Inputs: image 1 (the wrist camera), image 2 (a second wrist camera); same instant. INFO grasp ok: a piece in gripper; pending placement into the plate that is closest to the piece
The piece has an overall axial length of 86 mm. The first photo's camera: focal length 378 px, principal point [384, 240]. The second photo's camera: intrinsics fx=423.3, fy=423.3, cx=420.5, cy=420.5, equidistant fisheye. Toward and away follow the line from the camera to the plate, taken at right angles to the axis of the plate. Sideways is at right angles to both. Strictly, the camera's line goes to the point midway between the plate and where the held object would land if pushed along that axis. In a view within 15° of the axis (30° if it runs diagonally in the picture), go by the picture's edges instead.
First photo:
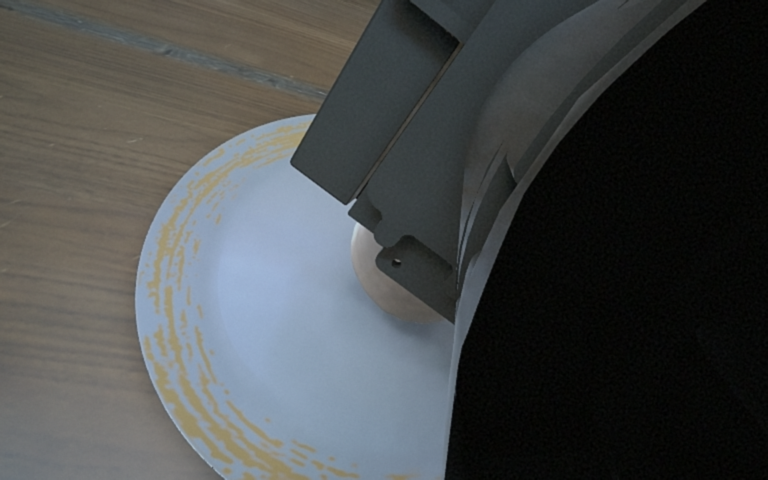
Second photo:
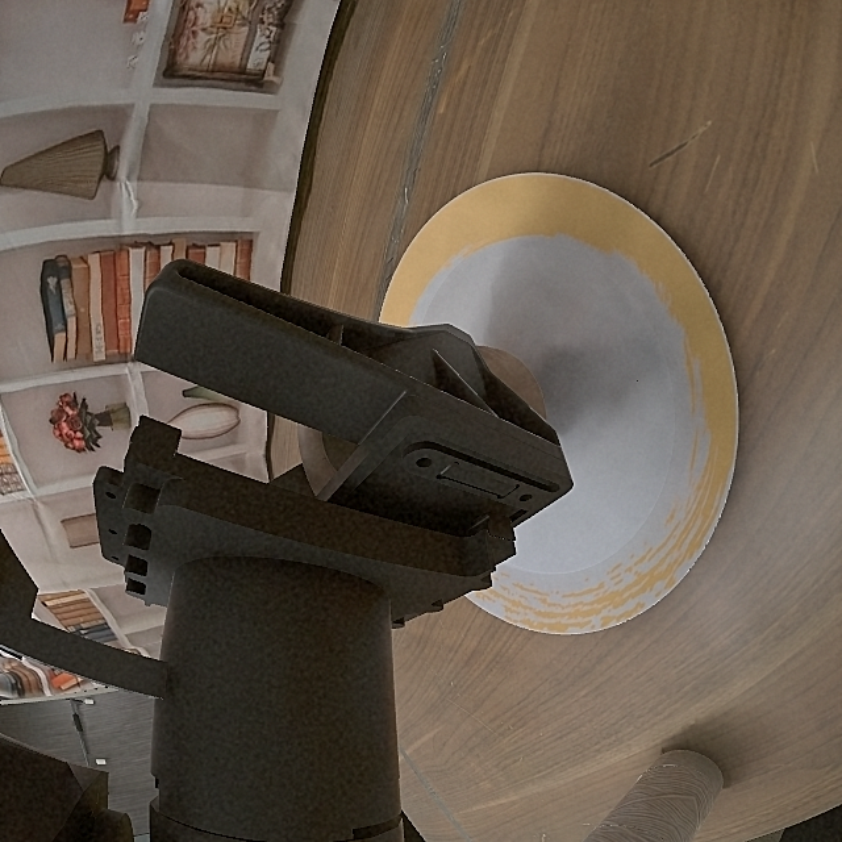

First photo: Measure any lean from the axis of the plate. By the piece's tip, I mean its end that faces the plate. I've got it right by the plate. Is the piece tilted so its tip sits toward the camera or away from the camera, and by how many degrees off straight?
Tip away from the camera, 3°
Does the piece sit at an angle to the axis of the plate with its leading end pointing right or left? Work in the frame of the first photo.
left
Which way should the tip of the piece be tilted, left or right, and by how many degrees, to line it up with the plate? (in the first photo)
Right, 11 degrees
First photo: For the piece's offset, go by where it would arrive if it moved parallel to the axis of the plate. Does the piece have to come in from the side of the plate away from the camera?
No
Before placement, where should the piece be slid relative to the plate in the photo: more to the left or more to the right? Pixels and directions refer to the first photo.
It should be slid more to the left.
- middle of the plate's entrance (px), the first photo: [393, 259]
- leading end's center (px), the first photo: [412, 258]
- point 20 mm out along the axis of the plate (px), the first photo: [403, 240]
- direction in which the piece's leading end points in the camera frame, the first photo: [-0.39, 0.42, 0.82]
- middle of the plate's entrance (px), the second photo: [493, 413]
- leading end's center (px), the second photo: [484, 419]
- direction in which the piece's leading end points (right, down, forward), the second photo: [0.68, -0.07, 0.73]
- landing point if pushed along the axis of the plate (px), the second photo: [509, 414]
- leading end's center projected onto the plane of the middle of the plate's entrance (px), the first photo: [402, 275]
